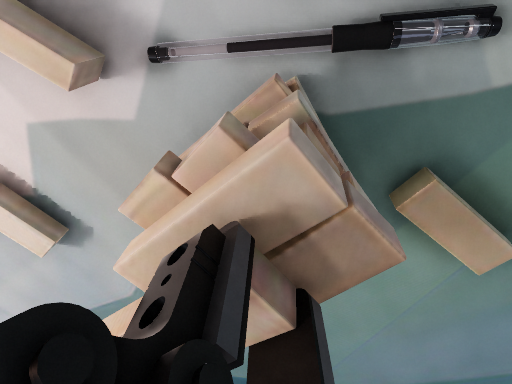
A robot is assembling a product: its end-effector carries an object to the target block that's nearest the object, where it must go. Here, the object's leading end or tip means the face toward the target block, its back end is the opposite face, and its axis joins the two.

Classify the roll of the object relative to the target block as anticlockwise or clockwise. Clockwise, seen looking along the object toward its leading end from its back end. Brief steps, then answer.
Across its leading end, its midline runs from (160, 284) to (211, 324)
Matched to the target block, that would run from (160, 285) to (212, 324)
So it's rolled about 2° clockwise
=> clockwise
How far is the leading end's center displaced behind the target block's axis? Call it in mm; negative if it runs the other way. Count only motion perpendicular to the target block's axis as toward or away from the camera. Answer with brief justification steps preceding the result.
Leading end at (187, 305), target block at (214, 242)
Gap along the axis ≈ 1.0 mm
Pushed straight on, it lands at (188, 303)
Its miss has a component of 65.2 px away from the viewer
Scale that way ≈ 2.07 px/mm
Offset = 65.2 / 2.07 = 31.5 mm
=> +31.5
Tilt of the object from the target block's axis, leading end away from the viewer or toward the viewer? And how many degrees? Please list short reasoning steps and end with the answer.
If it were straight, the object would be seen about 56° from end-on
It's seen about 56° from end-on
Its back end leans 56 - 56 = 0°
=> 0 degrees
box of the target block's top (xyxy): [109, 133, 352, 310]
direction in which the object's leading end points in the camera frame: [0.10, -0.52, 0.85]
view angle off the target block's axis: 44 degrees
